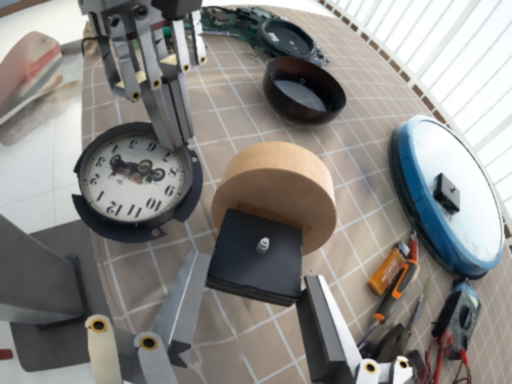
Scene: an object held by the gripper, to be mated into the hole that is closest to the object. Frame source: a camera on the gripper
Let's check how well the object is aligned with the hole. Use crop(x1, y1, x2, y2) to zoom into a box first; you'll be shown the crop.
crop(150, 140, 330, 320)
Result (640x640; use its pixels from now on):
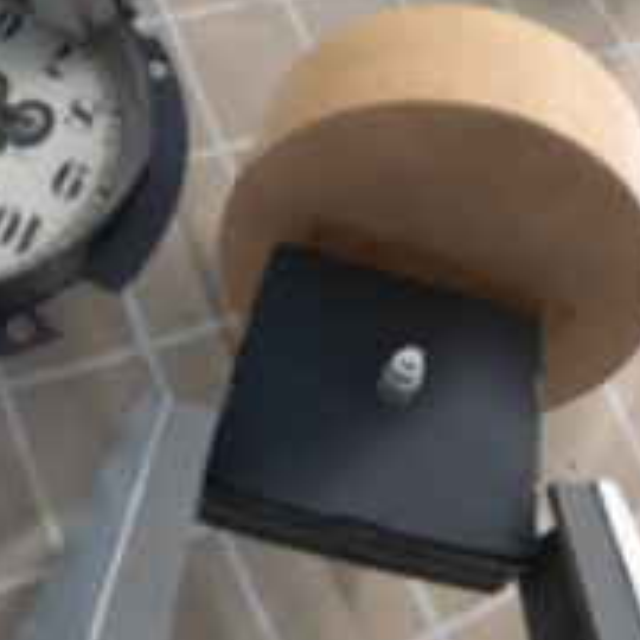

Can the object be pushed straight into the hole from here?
Not yet. Turn the object 4° clockwise, as seen from its rear end. Shift the object 7 mm right and 3 mm away from the camera. Then push it straight in.

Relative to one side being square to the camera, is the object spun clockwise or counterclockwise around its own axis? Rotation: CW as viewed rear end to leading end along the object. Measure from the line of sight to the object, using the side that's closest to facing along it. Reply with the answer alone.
Clockwise
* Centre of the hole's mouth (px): (436, 291)
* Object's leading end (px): (402, 299)
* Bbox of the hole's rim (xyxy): [292, 214, 581, 359]
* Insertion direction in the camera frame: [0.15, -0.62, 0.77]
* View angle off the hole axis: 46°
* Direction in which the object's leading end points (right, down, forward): [0.14, -0.65, 0.75]
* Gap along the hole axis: 7 mm
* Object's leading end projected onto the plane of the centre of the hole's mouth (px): (406, 275)
